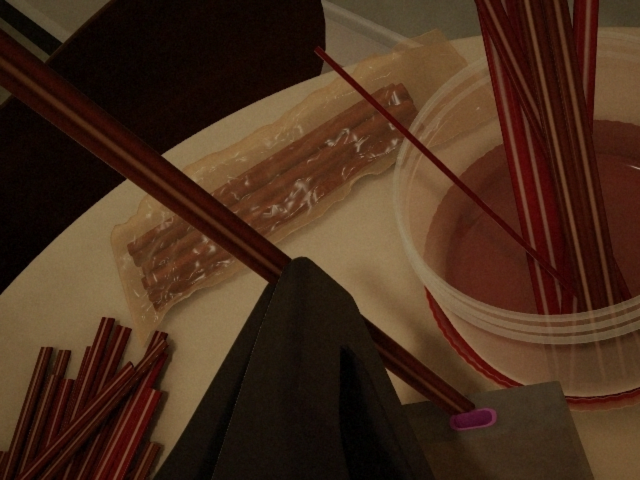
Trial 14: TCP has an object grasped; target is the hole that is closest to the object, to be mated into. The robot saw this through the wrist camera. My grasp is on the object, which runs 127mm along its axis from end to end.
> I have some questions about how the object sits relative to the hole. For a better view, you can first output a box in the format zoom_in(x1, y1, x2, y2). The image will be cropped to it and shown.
zoom_in(370, 300, 530, 460)
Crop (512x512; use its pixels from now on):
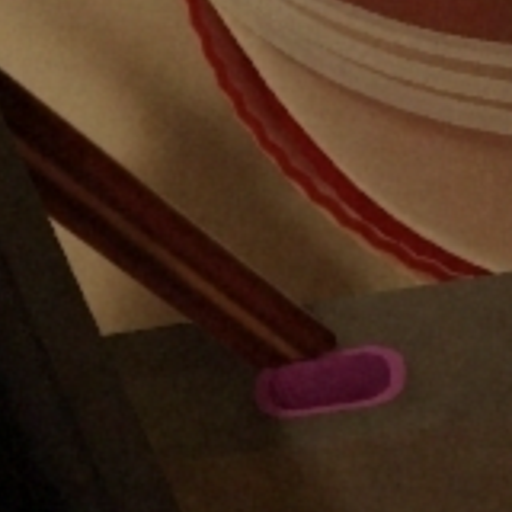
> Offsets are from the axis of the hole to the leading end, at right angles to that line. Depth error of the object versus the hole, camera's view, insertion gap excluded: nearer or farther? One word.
farther
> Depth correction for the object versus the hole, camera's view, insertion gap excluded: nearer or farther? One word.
nearer
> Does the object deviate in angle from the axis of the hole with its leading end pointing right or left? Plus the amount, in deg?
Right, 14°
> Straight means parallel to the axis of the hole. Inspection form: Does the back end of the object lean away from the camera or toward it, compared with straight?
The back end leans 6° toward the camera.
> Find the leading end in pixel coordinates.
(292, 349)
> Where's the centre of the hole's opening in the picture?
(329, 381)
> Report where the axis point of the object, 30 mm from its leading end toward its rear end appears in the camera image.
(49, 163)
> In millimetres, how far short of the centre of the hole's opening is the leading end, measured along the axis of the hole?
1.2 mm
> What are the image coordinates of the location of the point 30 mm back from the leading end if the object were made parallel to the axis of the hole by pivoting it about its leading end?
(140, 55)
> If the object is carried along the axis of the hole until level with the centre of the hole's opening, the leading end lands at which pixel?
(298, 359)
